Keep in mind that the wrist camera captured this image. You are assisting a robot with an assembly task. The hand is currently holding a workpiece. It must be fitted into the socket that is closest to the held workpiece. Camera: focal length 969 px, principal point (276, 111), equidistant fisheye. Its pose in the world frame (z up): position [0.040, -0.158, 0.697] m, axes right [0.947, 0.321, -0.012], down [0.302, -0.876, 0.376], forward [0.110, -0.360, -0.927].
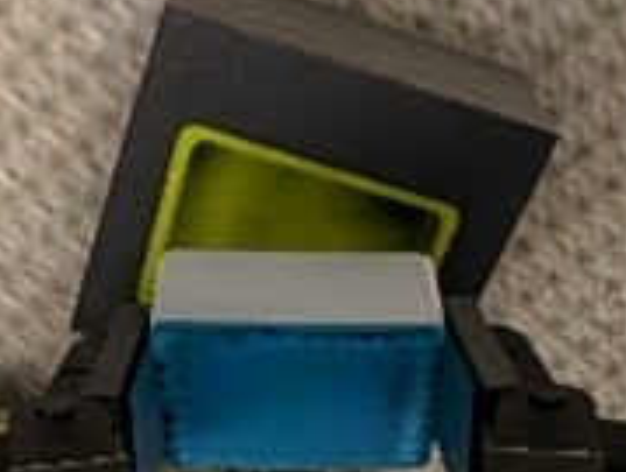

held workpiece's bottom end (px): (296, 323)
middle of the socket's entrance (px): (293, 259)
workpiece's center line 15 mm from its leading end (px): (298, 385)
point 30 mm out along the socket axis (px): (294, 357)
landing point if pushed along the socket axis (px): (295, 275)
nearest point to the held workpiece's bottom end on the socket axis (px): (294, 306)
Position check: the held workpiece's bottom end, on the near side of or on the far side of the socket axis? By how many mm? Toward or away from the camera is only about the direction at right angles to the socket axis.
far side, 3.5 mm
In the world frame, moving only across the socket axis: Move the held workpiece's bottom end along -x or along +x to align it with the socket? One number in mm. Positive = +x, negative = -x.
-1.5
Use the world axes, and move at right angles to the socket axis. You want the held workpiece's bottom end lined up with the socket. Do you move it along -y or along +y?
+y
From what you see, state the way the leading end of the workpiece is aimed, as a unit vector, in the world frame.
[-0.06, 0.12, -0.99]
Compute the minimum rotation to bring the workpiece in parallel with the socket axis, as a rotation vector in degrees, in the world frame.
[-7, -3, 0]
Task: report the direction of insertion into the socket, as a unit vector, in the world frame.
[0.00, 0.00, -1.00]
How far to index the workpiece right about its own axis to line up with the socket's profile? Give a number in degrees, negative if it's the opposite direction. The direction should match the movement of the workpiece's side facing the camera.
17
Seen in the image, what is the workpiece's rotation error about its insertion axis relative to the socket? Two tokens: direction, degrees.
anticlockwise 17
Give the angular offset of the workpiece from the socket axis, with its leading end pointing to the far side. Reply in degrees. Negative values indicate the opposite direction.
-7
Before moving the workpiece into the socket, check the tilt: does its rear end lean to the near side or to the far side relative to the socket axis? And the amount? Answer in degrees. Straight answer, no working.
far side, 7 degrees
